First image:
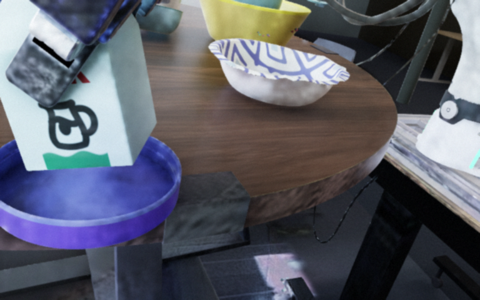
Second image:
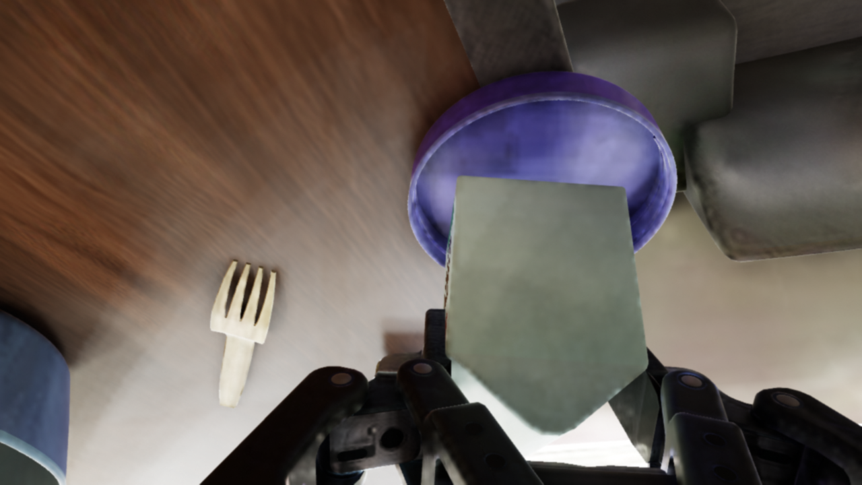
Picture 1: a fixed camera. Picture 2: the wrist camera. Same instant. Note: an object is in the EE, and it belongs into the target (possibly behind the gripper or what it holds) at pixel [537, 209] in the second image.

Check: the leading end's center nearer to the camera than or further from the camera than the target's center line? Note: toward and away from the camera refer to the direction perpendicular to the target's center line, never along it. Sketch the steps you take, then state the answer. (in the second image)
The second image: leading end at [524, 222], target at [537, 209]
The first image: leading end at [98, 145], target at [90, 165]
Let g be the gap along the axis, d the offset away from the second image's camera, and s the offset to the right in the second image
s ≈ -4.9 mm
In the second image it looks 3.5 mm out along the axis: 0.69 g + 0.72 d + 0.01 s = 3.5
In the first image it looks 4.2 mm across the axis (right is positive): -1.0 d - 0.07 s = 4.2
Solving: g = 9.2 mm, d = -3.9 mm
=> Nearer
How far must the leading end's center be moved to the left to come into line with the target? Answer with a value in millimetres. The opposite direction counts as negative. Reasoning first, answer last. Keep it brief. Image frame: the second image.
Leading end at [524, 222], target at [537, 209]
Gap along the axis ≈ 9.1 mm
Pushed straight in, it lands at [522, 204]
Its miss has a component of 14.2 px to the left
Scale that way ≈ 2.87 px/mm
Offset = 14.2 / 2.87 = 4.9 mm
=> -4.9
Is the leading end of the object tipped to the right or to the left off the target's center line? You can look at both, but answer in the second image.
Right
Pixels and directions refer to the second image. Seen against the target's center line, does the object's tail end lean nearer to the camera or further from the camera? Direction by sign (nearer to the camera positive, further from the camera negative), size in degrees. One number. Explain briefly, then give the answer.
Leading end at [524, 222]
50 mm back along its center line: [529, 367]
If it were straight, that would be at [540, 349]
The difference has a component of 21.9 px further from the camera
At about 1.83 px/mm, that's 21.9 / 1.83 = 12.0 mm
Its tail end leans asin(12.0 / 50) = 14° that way, so its leading end points nearer to the camera
=> -14
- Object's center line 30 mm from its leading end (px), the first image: [83, 89]
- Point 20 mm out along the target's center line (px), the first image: [90, 130]
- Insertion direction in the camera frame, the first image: [-0.18, 0.87, 0.46]
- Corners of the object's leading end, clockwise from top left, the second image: [456, 173], [626, 185], [578, 260], [446, 251]
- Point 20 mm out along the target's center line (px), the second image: [544, 251]
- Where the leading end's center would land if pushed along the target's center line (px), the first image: [98, 160]
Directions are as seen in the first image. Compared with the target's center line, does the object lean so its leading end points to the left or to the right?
Right
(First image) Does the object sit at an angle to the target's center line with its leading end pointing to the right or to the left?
Right
